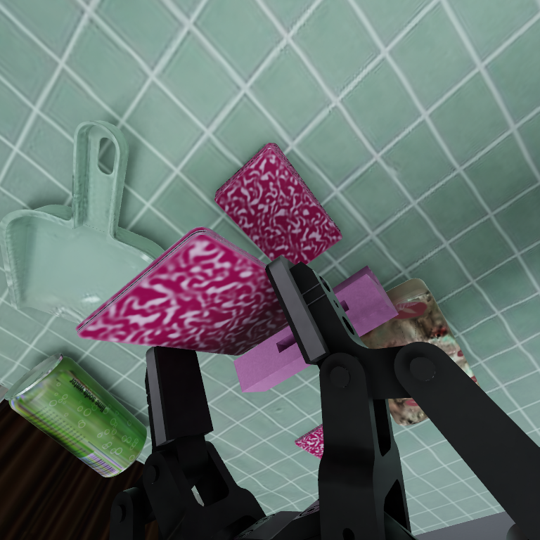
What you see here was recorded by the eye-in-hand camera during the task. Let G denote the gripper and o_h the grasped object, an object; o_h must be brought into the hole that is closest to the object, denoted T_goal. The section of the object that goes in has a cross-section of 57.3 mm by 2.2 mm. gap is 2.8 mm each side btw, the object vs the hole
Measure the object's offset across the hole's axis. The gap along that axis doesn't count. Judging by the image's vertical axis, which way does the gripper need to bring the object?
Up

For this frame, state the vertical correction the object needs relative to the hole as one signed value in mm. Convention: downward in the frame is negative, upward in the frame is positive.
+6.3 mm

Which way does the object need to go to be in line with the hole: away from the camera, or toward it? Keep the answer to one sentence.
It needs to go away from the camera.

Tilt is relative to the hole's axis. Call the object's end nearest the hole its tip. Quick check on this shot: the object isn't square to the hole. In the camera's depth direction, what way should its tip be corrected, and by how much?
Toward the camera, 4°

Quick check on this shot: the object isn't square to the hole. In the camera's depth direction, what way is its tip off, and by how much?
Away from the camera, 4°

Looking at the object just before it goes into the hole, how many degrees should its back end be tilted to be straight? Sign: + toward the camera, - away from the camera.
-4°
